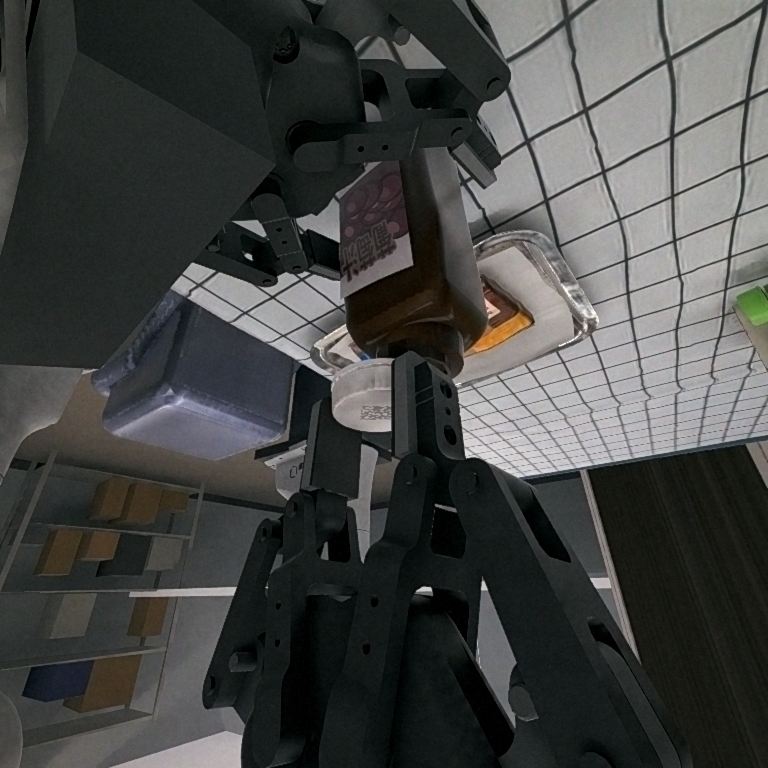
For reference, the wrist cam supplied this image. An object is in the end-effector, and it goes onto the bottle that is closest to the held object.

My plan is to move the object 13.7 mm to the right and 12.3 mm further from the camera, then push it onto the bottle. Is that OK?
Yes. It's already straight, so go ahead.
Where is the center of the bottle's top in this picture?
[412, 376]
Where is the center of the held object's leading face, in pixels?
[380, 384]
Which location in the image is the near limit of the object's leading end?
[377, 357]
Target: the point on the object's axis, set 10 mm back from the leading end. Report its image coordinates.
[381, 407]
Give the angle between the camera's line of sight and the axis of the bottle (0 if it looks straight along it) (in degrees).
60.5 degrees
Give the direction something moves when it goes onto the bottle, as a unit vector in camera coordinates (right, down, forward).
[-0.02, -0.88, 0.48]
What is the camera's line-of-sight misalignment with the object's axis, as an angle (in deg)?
60.6 degrees
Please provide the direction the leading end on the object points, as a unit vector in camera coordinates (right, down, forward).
[-0.05, -0.87, 0.49]
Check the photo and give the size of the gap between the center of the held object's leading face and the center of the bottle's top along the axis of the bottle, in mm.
10.1 mm
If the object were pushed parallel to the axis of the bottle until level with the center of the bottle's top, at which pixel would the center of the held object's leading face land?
[380, 363]
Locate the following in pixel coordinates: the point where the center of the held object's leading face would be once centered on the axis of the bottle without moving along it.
[414, 397]
